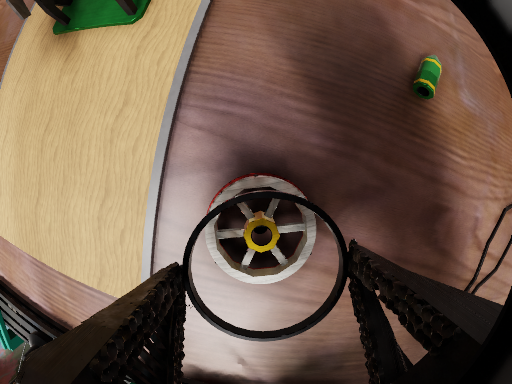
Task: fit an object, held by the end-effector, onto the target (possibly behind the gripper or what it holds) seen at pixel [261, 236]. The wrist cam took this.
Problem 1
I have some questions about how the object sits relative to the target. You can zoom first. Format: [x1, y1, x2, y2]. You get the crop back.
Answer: [140, 110, 400, 370]
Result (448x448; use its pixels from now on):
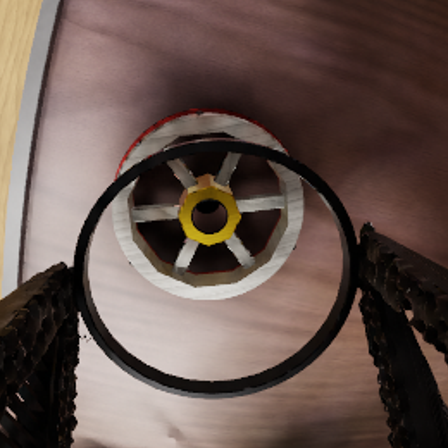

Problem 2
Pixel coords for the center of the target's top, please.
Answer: (209, 217)

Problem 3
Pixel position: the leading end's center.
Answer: (217, 279)

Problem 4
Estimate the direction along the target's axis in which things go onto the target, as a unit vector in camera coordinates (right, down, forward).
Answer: [-0.02, -0.08, 1.00]

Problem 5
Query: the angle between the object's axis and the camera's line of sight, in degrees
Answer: 25°

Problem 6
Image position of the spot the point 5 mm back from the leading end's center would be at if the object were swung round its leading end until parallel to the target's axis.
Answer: (219, 287)

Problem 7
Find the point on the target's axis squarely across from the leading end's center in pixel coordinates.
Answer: (215, 249)

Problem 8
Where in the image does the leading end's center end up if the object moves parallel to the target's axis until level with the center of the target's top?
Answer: (211, 241)

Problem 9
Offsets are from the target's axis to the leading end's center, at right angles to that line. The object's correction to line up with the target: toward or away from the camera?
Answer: Toward

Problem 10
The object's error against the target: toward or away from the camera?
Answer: Away

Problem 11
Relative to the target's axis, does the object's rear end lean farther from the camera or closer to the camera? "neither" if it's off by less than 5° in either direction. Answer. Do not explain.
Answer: neither
